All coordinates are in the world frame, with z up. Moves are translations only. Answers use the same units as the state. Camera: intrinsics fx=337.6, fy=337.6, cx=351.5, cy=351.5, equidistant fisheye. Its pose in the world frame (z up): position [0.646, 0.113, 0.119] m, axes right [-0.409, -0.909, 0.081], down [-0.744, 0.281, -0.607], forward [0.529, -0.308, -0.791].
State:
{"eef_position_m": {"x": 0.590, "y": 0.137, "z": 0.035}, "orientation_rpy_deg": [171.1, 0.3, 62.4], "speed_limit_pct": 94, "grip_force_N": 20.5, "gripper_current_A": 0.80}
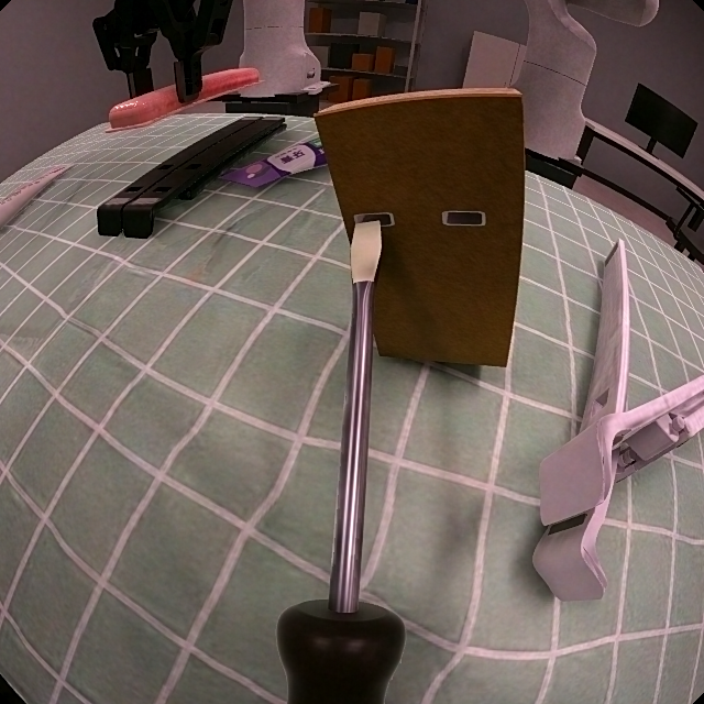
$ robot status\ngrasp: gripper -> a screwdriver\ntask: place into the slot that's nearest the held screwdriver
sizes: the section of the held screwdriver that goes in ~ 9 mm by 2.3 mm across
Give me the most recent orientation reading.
[171.1, 0.3, 62.4]

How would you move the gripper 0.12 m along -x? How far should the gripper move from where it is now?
{"x": -0.120, "y": 0.000, "z": 0.000}
